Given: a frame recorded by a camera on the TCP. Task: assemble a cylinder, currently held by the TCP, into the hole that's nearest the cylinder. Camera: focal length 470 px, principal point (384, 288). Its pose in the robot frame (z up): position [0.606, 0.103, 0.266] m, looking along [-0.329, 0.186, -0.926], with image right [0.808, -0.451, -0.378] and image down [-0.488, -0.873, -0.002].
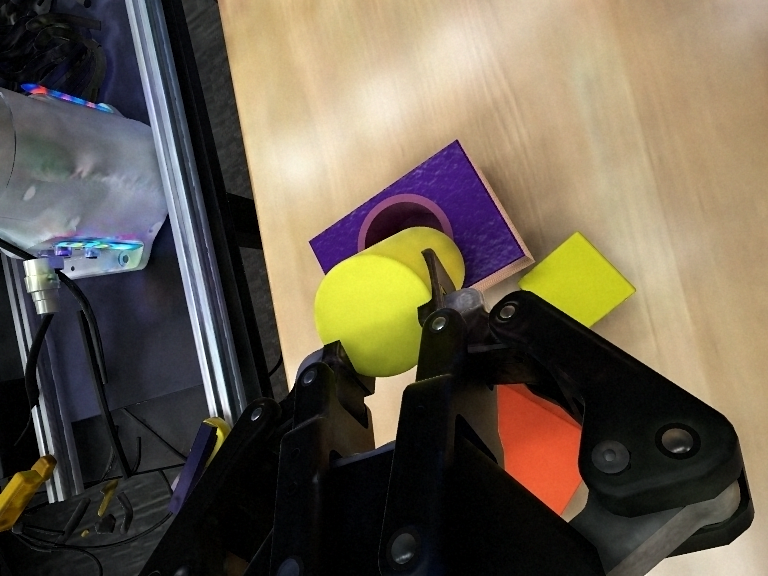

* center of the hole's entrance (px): (403, 244)
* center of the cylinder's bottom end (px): (421, 269)
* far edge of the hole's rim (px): (365, 237)
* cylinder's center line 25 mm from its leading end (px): (409, 281)
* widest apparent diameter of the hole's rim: 86 px
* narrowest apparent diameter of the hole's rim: 80 px
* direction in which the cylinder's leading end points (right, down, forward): [0.27, -0.23, 0.93]
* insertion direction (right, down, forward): [0.38, 0.00, 0.93]
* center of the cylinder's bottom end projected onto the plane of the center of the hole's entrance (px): (425, 270)
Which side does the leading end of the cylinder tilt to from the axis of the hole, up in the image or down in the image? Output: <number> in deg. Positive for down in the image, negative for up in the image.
-12
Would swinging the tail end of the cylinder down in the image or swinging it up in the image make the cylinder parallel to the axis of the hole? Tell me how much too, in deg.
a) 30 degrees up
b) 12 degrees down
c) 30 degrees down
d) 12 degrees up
d
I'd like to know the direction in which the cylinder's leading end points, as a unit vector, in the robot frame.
[0.03, 0.26, -0.97]
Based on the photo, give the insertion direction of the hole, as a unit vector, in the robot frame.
[0.00, 0.00, -1.00]
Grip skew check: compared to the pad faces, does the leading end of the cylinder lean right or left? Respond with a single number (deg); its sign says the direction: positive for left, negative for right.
-1
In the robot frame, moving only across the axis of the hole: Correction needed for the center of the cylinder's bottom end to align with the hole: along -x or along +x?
-x
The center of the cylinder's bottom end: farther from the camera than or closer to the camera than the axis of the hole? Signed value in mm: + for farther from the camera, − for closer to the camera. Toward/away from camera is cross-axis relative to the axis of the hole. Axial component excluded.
-13.2
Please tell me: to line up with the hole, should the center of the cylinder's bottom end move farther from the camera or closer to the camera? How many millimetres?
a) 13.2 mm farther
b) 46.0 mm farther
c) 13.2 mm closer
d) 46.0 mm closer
a
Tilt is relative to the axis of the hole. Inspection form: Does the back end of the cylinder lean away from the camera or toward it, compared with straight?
The back end leans 9° toward the camera.
